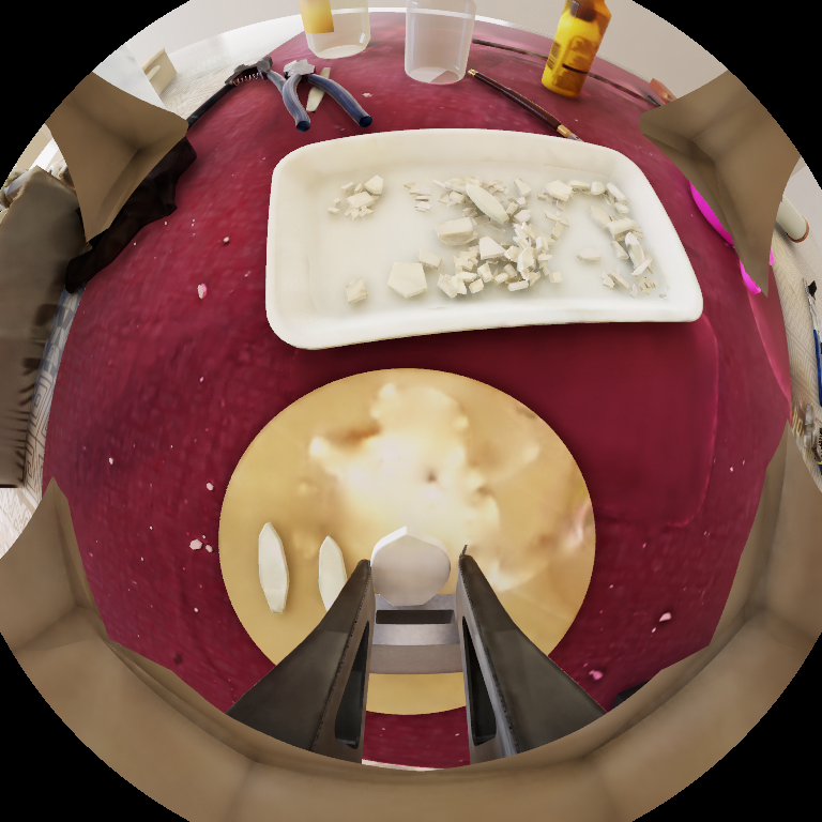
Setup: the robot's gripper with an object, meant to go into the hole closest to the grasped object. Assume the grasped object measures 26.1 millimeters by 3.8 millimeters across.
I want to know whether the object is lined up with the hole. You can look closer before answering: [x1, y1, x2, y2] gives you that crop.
[330, 470, 500, 640]
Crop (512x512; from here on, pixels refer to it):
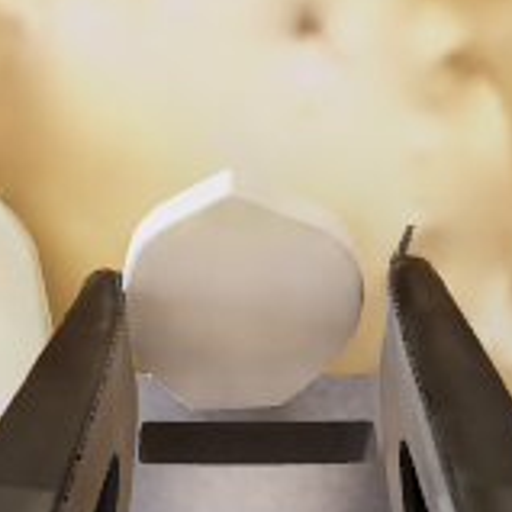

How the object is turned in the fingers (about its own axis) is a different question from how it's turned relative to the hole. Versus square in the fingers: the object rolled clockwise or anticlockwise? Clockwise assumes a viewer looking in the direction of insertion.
anticlockwise

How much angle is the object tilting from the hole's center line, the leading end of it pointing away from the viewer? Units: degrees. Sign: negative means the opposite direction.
1

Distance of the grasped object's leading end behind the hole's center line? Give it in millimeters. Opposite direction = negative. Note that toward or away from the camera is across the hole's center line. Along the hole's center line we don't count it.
5

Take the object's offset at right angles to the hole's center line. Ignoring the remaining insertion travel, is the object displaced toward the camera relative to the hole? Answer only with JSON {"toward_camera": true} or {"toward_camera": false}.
{"toward_camera": false}
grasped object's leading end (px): (233, 400)
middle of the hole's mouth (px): (258, 443)
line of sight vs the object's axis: 30°
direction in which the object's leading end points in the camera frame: [-0.03, 0.90, 0.43]
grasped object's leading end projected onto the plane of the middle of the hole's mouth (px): (233, 408)
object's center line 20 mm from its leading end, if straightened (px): (238, 308)
